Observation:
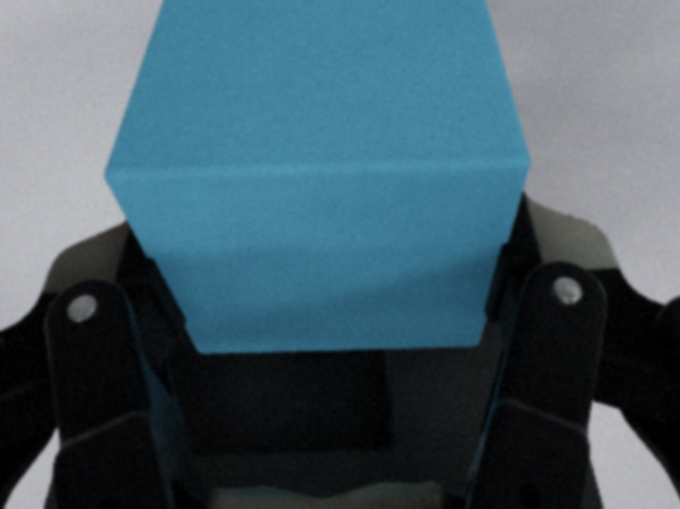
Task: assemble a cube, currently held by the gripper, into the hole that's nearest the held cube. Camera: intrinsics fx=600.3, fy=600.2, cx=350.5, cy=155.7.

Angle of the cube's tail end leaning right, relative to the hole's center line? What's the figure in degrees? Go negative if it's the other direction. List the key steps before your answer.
Leading end at [338, 233]
50 mm back along its center line: [324, 78]
If it were straight, that would be at [326, 74]
The difference has a component of 3.5 px left
At about 5.41 px/mm, that's 3.5 / 5.41 = 0.6 mm
Its tail end leans asin(0.6 / 50) = 1° that way, so its leading end points right
=> -1
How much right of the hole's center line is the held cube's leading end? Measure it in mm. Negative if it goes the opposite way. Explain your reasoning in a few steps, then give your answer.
Leading end at [338, 233], hole at [264, 321]
Gap along the axis ≈ 21.6 mm
Pushed straight in, it lands at [341, 279]
Its miss has a component of 83.3 px right
Scale that way ≈ 3.8 px/mm
Offset = 83.3 / 3.8 = 21.9 mm
=> 21.9
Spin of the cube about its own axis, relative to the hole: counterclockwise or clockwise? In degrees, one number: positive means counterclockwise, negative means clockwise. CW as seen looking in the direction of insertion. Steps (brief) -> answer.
Across its leading end, its midline runs from [216, 236] to [460, 229]
Matched to the hole, that would run from [216, 238] to [460, 228]
So it's rolled about 1° clockwise
=> -1
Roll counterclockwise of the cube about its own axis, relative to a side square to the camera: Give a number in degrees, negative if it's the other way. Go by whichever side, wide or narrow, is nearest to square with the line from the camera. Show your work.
Across its leading end, its midline runs from [216, 236] to [460, 229]
Square to the camera, that would run from [215, 244] to [459, 221]
So it's rolled about 4° clockwise
=> -4
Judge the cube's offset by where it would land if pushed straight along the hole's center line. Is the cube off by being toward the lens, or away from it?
Away from the lens, 7.7 mm.
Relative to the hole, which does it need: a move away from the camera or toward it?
toward
